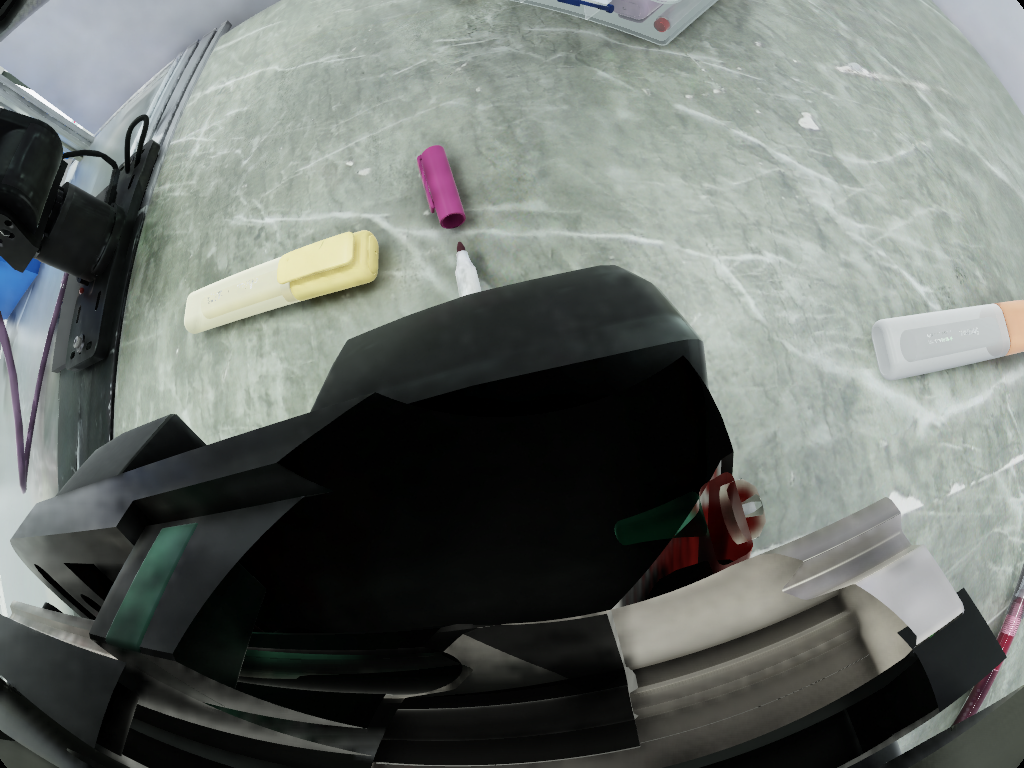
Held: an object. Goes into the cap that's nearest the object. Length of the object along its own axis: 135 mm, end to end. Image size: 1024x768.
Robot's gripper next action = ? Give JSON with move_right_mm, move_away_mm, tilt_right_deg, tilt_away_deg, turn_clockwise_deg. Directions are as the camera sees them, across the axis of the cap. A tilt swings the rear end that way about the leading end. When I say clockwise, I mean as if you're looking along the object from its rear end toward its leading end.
{"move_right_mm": 0.1, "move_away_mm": 3.2, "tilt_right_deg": 4, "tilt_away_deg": 3, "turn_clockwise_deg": 0}
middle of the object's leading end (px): (459, 242)
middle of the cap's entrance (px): (453, 220)
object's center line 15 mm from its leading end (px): (466, 273)
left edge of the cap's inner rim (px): (442, 224)
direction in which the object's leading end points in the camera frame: [-0.22, -0.93, 0.28]
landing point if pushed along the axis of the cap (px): (451, 216)
